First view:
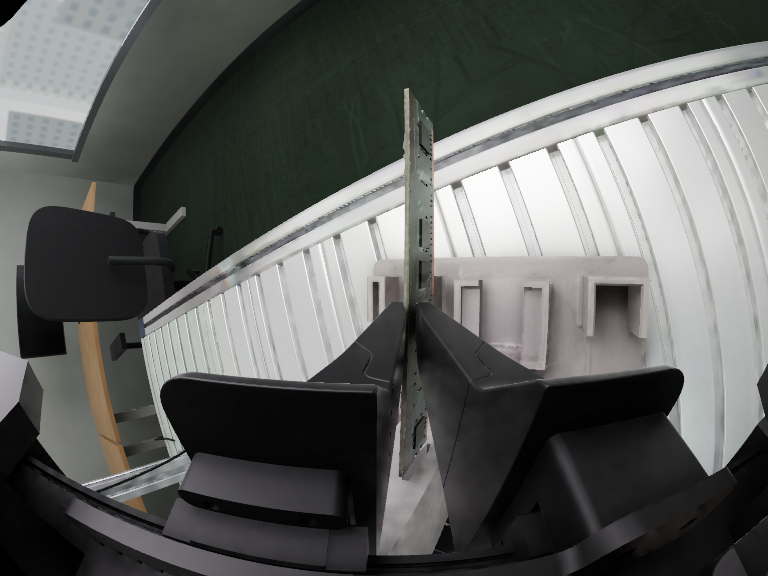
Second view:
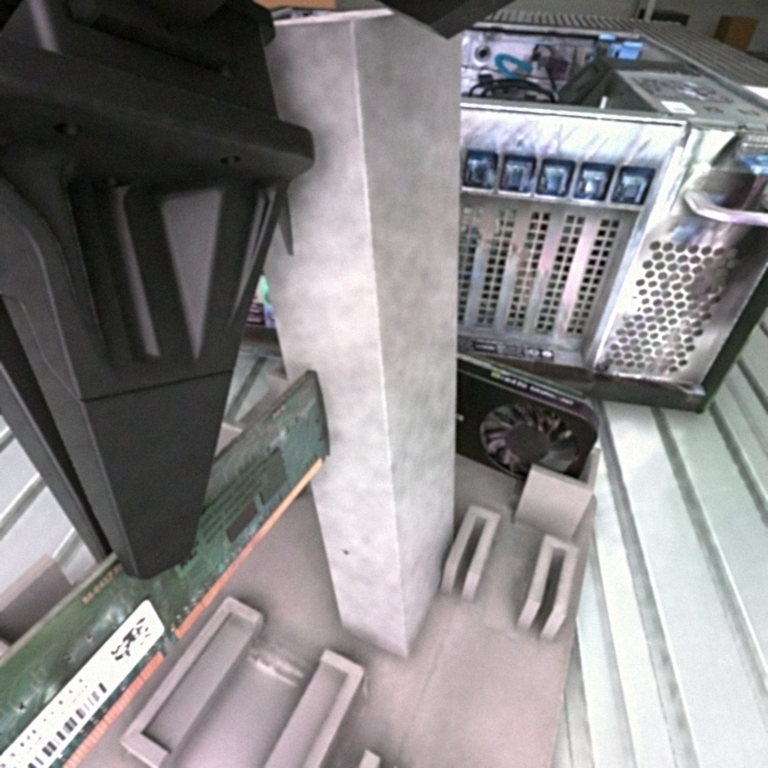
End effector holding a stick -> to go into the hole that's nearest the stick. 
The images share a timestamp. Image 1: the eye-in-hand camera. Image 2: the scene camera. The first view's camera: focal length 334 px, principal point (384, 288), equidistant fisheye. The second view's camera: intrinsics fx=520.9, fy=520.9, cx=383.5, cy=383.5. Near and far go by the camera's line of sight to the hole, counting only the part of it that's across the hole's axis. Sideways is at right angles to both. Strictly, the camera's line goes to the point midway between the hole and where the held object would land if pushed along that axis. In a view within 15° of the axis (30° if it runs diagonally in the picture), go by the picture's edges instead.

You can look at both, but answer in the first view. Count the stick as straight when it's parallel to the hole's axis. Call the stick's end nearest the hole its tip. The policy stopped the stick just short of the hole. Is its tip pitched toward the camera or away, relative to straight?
Its tip is pitched away from the camera.
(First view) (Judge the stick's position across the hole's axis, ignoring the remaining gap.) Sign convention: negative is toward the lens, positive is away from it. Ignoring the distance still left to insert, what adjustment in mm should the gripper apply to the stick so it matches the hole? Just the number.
2
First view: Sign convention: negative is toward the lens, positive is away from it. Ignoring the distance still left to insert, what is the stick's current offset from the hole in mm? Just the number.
-2
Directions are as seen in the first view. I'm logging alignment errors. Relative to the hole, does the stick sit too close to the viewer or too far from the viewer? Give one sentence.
It sits too close to the viewer.
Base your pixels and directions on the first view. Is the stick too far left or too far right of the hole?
left
